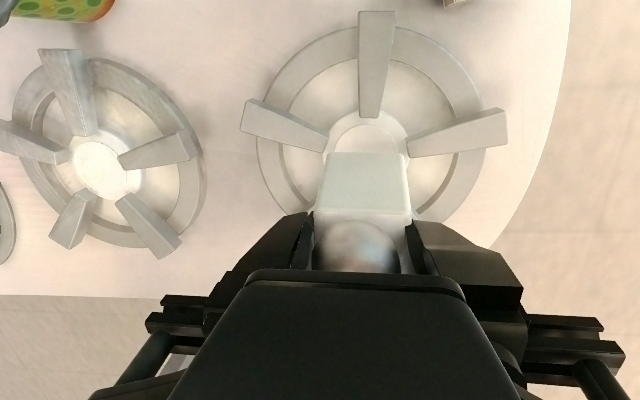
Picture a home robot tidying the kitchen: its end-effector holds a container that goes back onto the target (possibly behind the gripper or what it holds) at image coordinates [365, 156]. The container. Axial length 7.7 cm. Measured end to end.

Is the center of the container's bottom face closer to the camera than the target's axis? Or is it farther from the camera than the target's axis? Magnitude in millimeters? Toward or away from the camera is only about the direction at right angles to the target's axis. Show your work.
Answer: Leading end at (363, 187), target at (365, 156)
Gap along the axis ≈ 33.5 mm
Pushed straight on, it lands at (364, 164)
Its miss has a component of 8.0 px farther from the camera
Scale that way ≈ 1.69 px/mm
Offset = 8.0 / 1.69 = 4.7 mm
Answer: Farther, 4.7 mm
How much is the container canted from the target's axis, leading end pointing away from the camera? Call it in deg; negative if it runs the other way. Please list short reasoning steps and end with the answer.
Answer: If it were straight, the container would be seen about 23° from end-on
It's seen about 21° from end-on
Its rear end leans 23 - 21 = 2° closer to the camera, so its leading end points farther from the camera
Answer: 2
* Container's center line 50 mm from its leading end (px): (360, 242)
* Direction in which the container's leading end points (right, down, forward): [0.14, -0.40, 0.91]
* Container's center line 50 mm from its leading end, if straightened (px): (361, 246)
